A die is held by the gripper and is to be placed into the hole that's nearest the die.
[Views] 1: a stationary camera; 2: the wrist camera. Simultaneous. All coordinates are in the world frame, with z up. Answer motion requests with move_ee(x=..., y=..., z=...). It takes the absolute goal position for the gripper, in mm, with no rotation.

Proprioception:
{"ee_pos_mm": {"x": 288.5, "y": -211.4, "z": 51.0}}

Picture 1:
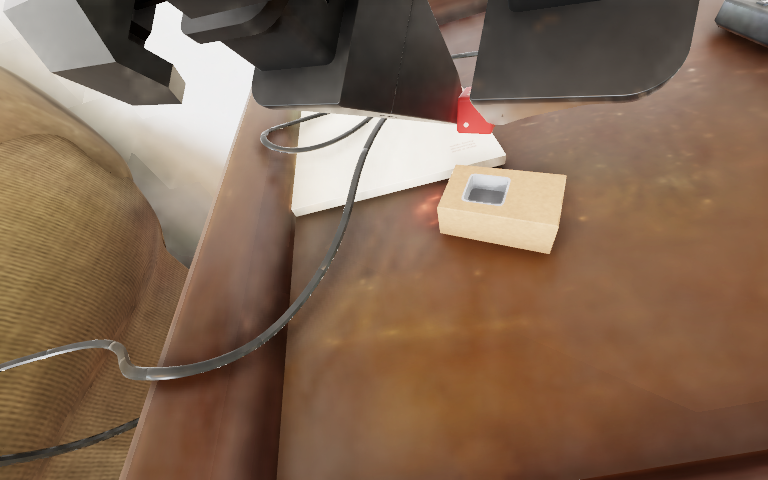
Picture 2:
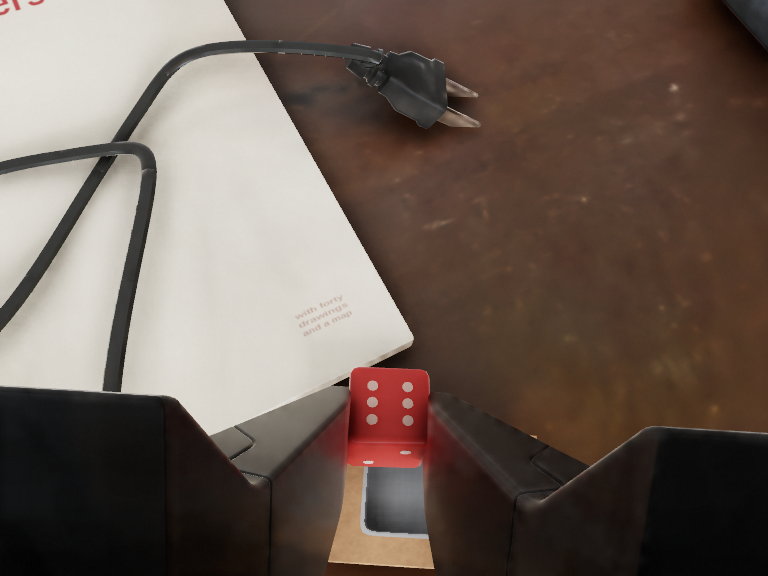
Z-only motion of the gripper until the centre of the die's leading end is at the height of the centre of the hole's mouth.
move_ee(x=288.5, y=-211.4, z=26.2)
